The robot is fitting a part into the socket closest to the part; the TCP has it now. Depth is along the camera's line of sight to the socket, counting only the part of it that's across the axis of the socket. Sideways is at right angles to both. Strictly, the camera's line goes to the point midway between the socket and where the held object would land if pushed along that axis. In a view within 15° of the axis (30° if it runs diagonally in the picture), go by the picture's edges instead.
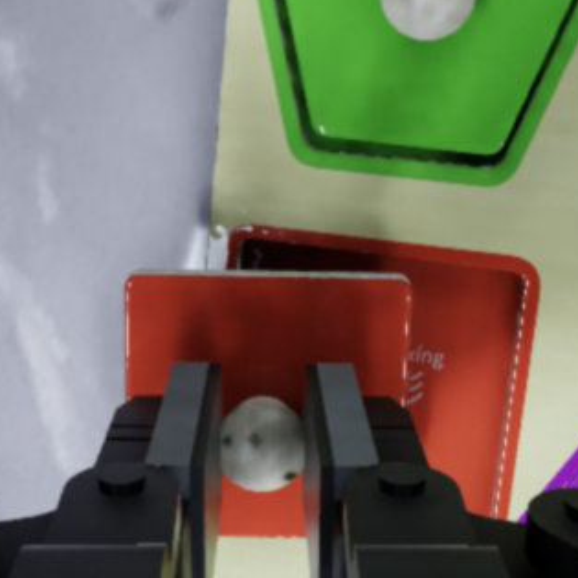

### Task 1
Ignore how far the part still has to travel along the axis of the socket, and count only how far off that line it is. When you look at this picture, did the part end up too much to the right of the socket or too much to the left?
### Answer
left
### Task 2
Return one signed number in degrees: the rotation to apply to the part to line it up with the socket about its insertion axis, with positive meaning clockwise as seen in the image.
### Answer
4
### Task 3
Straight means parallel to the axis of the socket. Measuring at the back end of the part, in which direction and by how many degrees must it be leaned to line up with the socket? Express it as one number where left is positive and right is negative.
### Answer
+11°
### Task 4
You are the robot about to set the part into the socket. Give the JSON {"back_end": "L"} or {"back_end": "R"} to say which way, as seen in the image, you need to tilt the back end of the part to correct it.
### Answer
{"back_end": "L"}
